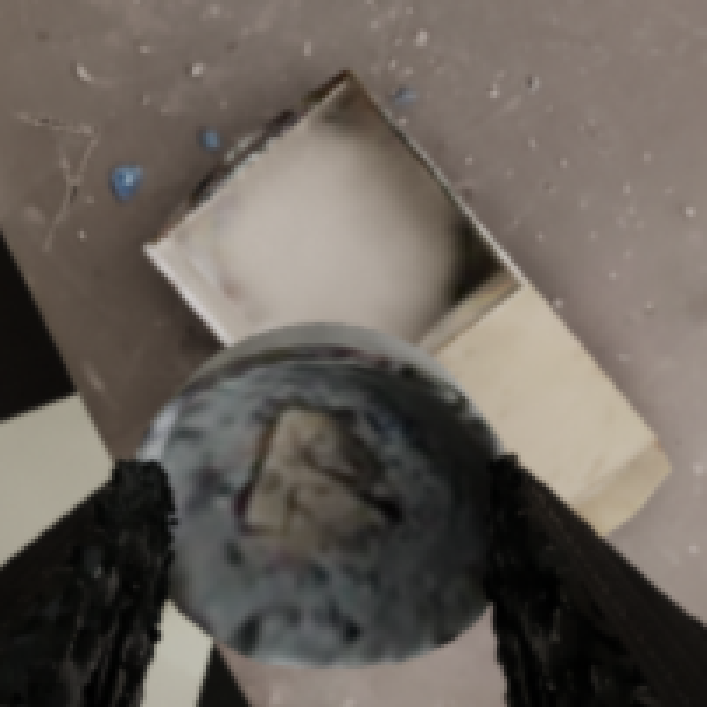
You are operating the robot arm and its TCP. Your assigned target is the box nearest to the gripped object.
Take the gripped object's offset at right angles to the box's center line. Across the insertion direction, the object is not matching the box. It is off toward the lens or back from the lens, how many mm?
Back from the lens, 23.2 mm.

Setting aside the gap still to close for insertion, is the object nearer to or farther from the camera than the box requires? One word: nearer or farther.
farther

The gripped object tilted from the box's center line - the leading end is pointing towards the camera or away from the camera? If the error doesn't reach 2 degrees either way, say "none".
Towards

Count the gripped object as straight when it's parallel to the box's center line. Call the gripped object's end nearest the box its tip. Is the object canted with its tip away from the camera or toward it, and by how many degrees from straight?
Tip toward the camera, 4°

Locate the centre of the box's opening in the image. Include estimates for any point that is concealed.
(336, 268)

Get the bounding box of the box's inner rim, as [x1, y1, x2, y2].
[147, 74, 524, 443]

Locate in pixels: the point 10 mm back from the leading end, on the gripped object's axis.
(323, 510)

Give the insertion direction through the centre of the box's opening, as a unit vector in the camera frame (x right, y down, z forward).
[0.02, -0.20, 0.98]

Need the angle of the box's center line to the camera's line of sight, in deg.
13 degrees

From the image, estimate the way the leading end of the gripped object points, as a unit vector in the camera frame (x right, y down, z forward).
[0.01, -0.27, 0.96]

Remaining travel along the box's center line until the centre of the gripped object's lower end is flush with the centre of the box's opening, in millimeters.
Hard to tell when looking along the axis: about 30 to 45 mm. A side view would help.

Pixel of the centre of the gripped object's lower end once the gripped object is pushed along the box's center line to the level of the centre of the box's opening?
(331, 384)

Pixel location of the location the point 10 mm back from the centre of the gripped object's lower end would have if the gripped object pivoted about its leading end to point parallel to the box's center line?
(322, 505)

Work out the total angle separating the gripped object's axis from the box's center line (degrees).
4 degrees
